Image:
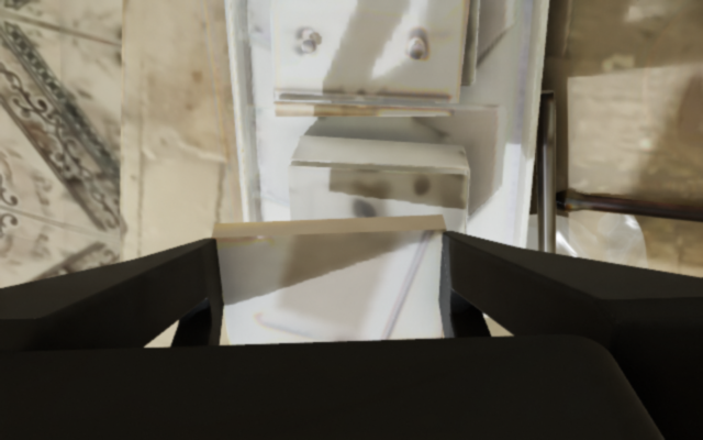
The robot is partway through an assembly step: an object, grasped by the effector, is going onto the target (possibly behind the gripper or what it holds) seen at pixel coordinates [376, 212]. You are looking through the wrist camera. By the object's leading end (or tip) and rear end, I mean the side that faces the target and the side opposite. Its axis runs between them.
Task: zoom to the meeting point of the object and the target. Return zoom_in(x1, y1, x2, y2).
zoom_in(150, 10, 580, 440)
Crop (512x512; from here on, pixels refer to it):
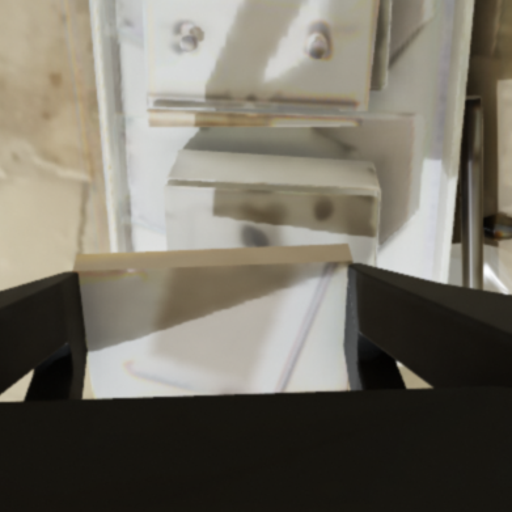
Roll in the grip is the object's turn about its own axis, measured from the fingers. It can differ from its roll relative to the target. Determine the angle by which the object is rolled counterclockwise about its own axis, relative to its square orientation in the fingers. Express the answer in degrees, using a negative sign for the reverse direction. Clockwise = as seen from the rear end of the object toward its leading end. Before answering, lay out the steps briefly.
Across its leading end, its midline runs from (88, 319) to (346, 305)
Square in the fingers, that would run from (88, 315) to (346, 309)
So it's rolled about 2° counterclockwise
Answer: +2
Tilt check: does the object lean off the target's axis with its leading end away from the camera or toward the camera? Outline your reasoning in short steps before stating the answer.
Leading end at (217, 312)
10 mm back along its center line: (218, 347)
If it were straight, that would be at (205, 340)
The difference has a component of 2.7 px away from the camera
At about 4.99 px/mm, that's 2.7 / 4.99 = 0.5 mm
Its rear end leans asin(0.5 / 10) = 3° that way, so its leading end points toward the camera
Answer: Toward
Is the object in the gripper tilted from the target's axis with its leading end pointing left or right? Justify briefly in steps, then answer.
Leading end at (217, 312)
10 mm back along its center line: (218, 347)
If it were straight, that would be at (205, 340)
The difference has a component of 14.2 px right
At about 5.94 px/mm, that's 14.2 / 5.94 = 2.4 mm
Its rear end leans asin(2.4 / 10) = 14° that way, so its leading end points left
Answer: Left
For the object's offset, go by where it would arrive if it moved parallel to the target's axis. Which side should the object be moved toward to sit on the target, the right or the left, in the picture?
right
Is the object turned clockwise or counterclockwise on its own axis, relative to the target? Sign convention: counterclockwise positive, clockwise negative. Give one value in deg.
+1
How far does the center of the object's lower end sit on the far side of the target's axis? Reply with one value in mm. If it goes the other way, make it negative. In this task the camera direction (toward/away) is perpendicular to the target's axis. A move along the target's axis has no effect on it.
+1.8
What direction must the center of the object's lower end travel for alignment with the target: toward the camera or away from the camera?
Toward
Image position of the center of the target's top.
(269, 240)
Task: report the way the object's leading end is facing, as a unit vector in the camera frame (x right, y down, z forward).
[-0.03, -0.53, 0.85]
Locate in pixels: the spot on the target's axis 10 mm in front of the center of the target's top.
(261, 260)
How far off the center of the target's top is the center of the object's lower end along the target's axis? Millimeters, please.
32.3 mm
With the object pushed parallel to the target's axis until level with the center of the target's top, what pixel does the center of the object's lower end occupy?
(248, 240)
